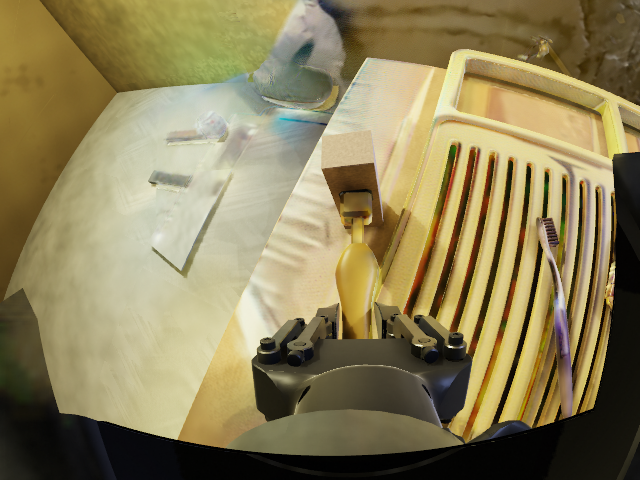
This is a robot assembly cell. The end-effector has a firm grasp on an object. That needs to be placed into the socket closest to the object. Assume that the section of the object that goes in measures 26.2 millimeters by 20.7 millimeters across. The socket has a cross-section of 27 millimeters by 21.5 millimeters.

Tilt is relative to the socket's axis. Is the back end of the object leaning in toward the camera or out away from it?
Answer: toward
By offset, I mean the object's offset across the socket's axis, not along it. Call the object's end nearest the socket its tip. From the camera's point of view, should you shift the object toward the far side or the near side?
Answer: The far side
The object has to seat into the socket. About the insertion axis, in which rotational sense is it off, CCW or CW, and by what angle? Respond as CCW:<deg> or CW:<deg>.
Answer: CW:7
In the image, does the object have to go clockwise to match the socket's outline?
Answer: No.
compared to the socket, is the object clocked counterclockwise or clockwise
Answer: clockwise
